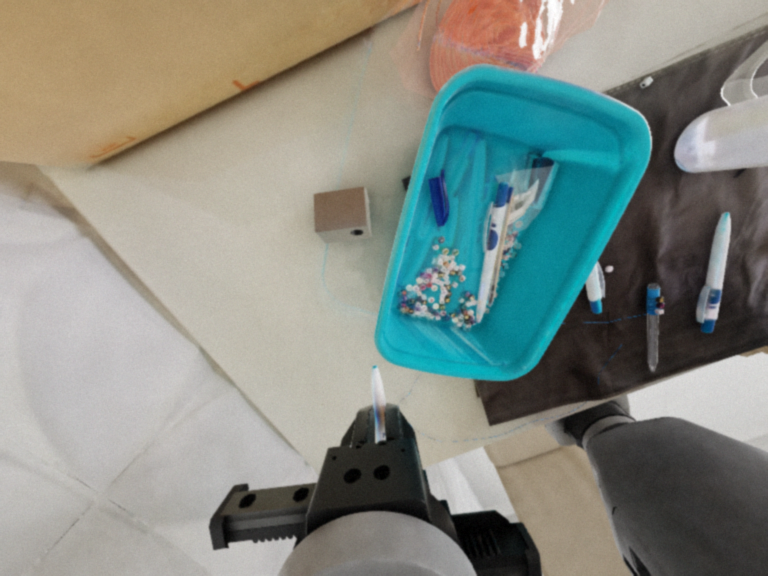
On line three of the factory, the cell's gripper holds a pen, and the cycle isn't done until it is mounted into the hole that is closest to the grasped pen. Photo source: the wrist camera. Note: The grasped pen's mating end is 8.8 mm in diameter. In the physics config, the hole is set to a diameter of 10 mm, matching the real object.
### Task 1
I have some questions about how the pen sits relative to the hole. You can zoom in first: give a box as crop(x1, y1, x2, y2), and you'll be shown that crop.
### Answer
crop(250, 190, 490, 430)
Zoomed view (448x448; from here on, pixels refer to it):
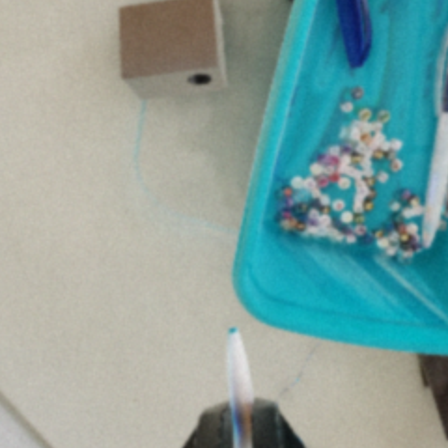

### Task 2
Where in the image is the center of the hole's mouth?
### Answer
[199, 79]

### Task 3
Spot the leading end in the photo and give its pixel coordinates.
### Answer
[232, 327]

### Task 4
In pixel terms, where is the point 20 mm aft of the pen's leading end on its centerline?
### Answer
[238, 378]

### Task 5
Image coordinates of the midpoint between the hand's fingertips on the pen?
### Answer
[242, 405]

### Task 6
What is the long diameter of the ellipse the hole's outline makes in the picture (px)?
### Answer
24

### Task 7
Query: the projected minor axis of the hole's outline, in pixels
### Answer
11

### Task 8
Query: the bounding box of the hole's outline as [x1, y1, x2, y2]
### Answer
[187, 74, 211, 84]

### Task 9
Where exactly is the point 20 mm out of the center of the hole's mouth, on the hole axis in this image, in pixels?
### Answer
[202, 125]

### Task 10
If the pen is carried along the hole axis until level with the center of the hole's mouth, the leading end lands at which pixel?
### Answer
[213, 85]

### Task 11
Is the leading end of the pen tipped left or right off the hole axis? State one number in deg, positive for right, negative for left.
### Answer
-2

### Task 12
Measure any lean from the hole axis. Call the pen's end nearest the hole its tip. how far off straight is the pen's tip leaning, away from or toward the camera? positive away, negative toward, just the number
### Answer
-13°

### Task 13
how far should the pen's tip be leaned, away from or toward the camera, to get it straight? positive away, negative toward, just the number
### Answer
+13°

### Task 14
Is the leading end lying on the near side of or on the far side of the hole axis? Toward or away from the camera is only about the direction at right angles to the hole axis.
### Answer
Far side

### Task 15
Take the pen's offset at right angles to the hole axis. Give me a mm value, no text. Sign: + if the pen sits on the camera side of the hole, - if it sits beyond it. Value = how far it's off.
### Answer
-6
